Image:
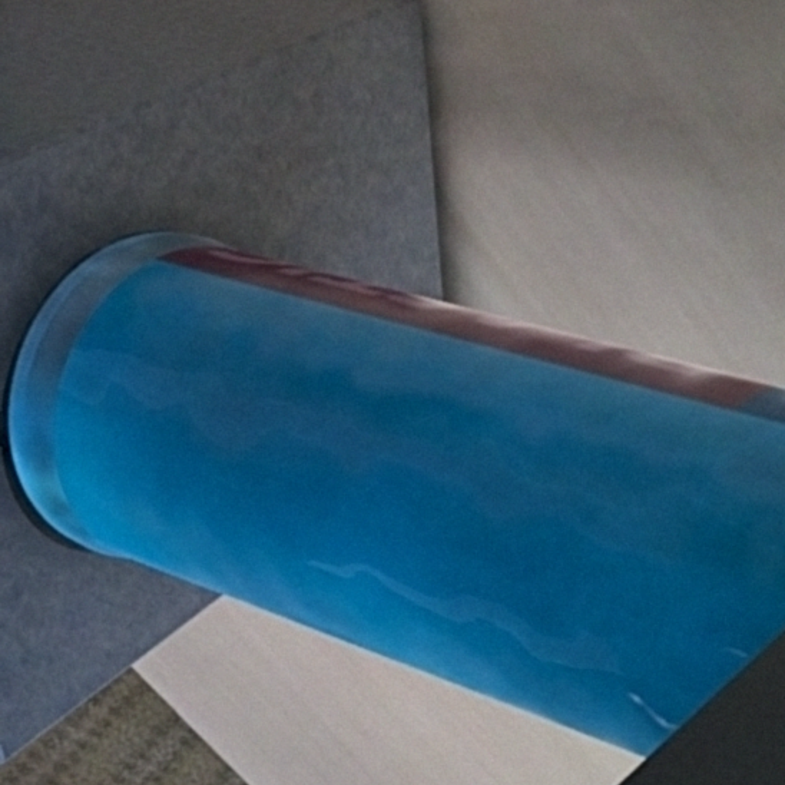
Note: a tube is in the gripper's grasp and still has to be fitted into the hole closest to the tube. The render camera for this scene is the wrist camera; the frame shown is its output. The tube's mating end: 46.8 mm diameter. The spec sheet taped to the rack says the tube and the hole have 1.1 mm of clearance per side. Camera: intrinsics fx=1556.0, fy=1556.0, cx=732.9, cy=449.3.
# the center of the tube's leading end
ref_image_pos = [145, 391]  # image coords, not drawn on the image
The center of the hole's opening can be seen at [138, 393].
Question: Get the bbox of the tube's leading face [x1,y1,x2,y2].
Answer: [1, 230, 266, 546]
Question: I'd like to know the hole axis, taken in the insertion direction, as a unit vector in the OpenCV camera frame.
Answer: [-0.89, -0.26, 0.37]
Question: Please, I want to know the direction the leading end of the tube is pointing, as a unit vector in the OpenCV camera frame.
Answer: [-0.86, -0.24, 0.45]
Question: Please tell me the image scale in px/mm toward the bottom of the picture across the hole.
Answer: 6.8
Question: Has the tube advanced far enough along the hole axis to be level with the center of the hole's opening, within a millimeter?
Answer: No
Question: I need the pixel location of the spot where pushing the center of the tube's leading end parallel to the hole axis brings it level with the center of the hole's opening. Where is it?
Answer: [111, 379]
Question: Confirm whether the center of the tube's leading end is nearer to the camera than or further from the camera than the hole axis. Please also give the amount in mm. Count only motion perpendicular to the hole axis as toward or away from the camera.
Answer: Nearer, 6.1 mm
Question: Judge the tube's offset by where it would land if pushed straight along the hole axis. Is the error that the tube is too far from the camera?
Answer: No
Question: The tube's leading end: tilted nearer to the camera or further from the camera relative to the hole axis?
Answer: Further
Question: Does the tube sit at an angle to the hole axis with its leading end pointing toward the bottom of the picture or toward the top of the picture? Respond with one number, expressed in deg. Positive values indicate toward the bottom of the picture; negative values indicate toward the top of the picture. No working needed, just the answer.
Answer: 0.6
